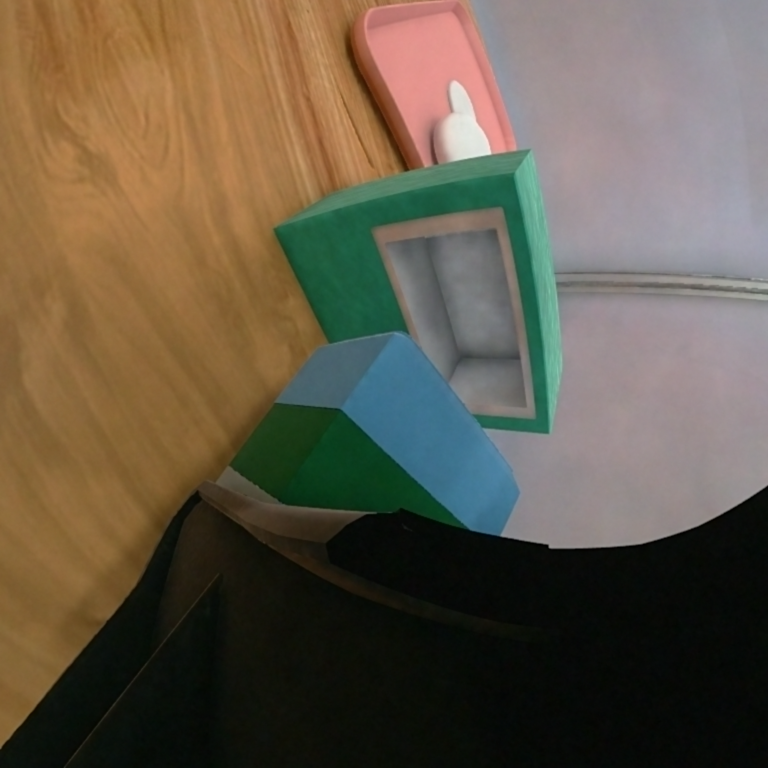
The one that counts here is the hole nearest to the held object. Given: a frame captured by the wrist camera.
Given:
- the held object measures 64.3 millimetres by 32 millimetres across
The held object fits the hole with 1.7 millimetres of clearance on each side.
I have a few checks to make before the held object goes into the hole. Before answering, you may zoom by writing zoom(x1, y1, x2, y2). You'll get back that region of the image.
zoom(230, 150, 650, 570)
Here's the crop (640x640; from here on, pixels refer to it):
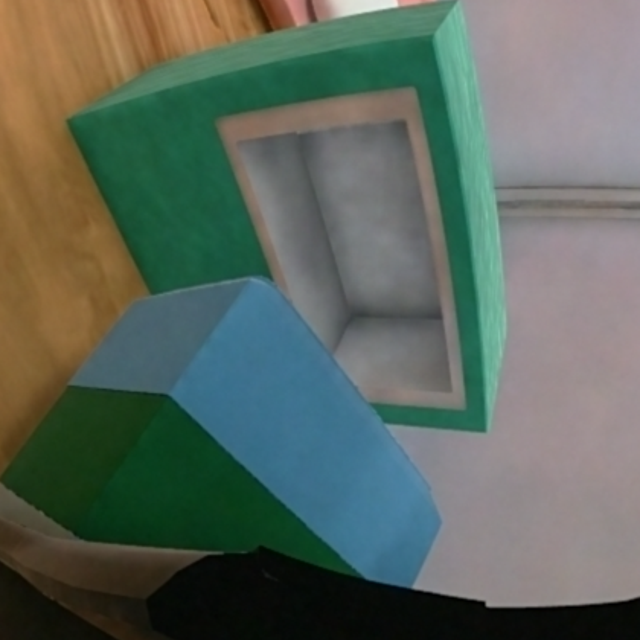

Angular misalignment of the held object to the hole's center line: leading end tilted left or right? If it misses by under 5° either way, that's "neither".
neither

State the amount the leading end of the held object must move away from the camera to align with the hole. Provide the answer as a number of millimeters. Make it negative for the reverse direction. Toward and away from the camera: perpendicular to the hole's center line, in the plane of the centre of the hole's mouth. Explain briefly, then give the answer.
Leading end at (311, 398), hole at (356, 275)
Gap along the axis ≈ 32.6 mm
Pushed straight in, it lands at (362, 291)
Its miss has a component of 11.4 px farther from the camera
Scale that way ≈ 3.53 px/mm
Offset = 11.4 / 3.53 = 3.2 mm
So: -3.2

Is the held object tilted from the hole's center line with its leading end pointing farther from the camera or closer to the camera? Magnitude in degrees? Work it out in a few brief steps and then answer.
Leading end at (311, 398)
20 mm back along its center line: (256, 491)
If it were straight, that would be at (267, 486)
The difference has a component of 12.6 px farther from the camera
At about 2.82 px/mm, that's 12.6 / 2.82 = 4.5 mm
Its back end leans asin(4.5 / 20) = 13° that way, so its leading end points closer to the camera
So: closer, 13°

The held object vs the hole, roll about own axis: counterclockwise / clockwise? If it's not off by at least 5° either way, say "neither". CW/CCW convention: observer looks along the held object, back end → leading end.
counterclockwise

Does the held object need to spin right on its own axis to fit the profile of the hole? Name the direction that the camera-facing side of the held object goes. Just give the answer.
yes

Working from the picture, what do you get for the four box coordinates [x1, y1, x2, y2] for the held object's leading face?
[163, 268, 439, 494]

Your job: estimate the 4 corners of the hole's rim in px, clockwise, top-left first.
(235, 141), (405, 117), (452, 393), (320, 383)

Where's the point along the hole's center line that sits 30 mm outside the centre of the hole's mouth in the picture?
(308, 371)

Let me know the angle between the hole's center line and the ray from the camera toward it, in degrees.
39°

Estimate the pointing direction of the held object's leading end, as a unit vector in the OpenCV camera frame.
[0.51, -0.75, 0.41]
